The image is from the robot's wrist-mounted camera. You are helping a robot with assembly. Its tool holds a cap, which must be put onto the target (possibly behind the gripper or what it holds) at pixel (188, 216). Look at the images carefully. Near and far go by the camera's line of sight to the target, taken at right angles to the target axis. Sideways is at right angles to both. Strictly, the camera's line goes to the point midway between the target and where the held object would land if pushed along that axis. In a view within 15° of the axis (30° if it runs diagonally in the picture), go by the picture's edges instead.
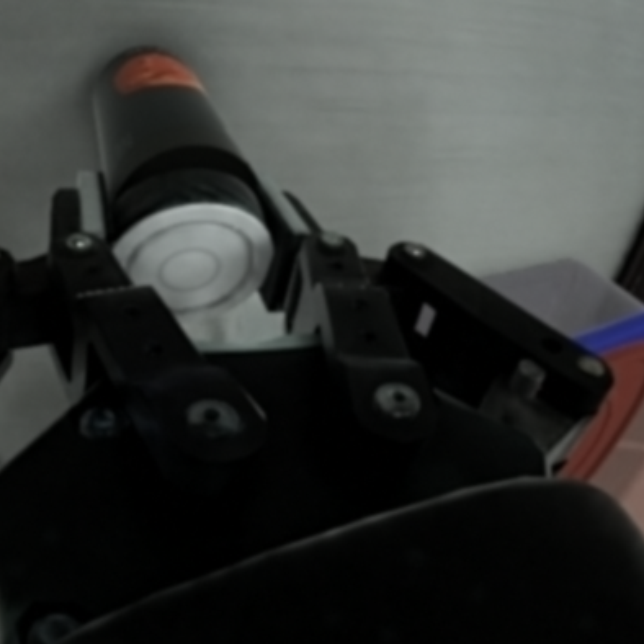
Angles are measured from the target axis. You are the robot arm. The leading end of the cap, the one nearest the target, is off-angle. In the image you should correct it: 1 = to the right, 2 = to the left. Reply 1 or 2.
2

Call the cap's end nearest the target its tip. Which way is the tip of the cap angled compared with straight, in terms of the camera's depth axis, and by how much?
Toward the camera, 9.8°

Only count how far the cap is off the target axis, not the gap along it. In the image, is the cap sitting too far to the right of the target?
No

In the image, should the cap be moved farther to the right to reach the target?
Yes
